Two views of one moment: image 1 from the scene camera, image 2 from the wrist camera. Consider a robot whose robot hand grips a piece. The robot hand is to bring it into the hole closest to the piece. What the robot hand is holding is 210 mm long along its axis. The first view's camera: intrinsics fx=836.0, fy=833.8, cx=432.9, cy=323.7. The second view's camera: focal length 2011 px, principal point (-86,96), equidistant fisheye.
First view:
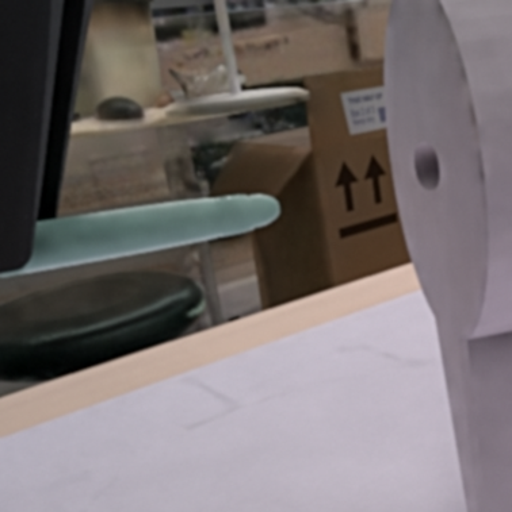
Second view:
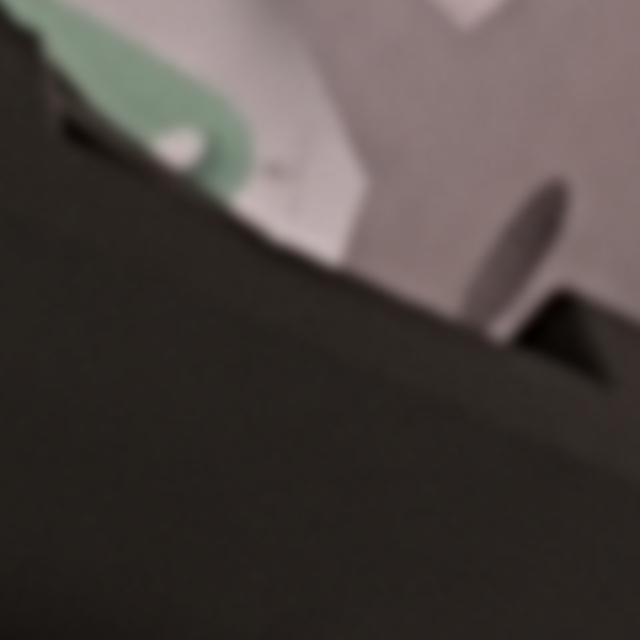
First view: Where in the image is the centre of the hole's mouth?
(426,166)
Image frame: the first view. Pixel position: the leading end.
(279,206)
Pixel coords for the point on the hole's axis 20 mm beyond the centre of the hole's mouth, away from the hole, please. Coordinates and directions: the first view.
(324,181)
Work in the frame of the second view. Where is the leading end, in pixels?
(245,180)
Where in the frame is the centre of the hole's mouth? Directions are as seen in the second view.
(513,260)
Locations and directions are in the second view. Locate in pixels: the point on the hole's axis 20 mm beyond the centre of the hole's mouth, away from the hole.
(356,193)
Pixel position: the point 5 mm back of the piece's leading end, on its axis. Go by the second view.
(203,162)
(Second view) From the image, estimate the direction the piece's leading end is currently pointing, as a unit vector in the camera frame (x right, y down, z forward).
[0.88, 0.37, 0.29]
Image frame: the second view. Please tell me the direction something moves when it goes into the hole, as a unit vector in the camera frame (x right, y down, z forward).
[0.89, 0.36, 0.29]
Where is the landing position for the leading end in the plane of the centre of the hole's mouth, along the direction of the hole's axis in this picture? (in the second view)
(478,277)
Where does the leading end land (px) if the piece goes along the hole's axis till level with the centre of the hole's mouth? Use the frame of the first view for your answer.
(434,183)
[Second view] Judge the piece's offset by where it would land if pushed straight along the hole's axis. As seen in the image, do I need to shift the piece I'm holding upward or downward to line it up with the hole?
upward
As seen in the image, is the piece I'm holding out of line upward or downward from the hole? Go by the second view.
downward
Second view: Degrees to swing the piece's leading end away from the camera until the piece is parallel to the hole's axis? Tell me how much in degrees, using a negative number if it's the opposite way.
0
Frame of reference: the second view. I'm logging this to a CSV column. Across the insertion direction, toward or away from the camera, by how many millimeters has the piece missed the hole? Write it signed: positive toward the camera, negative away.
-4.6
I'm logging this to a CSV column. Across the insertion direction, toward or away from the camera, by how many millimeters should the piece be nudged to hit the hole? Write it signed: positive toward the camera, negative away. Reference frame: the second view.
4.6
